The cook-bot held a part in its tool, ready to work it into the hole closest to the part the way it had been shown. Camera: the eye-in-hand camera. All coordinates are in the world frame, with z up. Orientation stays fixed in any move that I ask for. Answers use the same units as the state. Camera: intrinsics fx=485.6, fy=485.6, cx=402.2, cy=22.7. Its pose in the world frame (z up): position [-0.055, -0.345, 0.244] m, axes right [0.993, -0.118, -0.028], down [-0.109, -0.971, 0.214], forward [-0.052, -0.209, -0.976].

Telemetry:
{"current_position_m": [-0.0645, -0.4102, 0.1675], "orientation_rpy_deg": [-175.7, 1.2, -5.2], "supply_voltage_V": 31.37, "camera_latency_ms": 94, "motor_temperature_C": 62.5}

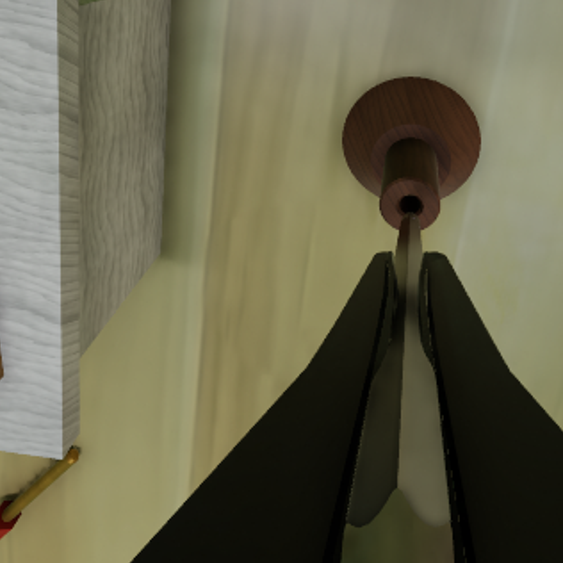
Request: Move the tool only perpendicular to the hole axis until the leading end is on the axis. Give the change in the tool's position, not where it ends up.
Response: [0.0000, 0.0029, 0.0000]

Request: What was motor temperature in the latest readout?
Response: 62.5 C
